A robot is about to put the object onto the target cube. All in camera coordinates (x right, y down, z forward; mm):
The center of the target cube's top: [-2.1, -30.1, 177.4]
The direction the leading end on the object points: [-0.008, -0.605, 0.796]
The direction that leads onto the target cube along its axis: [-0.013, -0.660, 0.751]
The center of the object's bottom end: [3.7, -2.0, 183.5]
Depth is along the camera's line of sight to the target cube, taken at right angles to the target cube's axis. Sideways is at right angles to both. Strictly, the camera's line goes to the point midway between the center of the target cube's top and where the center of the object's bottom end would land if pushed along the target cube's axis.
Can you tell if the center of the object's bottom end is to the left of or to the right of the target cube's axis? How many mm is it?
Right, 5.0 mm
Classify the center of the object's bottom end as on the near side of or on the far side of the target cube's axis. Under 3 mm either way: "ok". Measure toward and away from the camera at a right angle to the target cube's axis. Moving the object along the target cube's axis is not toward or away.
Far side
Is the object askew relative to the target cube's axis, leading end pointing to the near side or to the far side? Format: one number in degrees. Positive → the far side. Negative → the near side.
+4
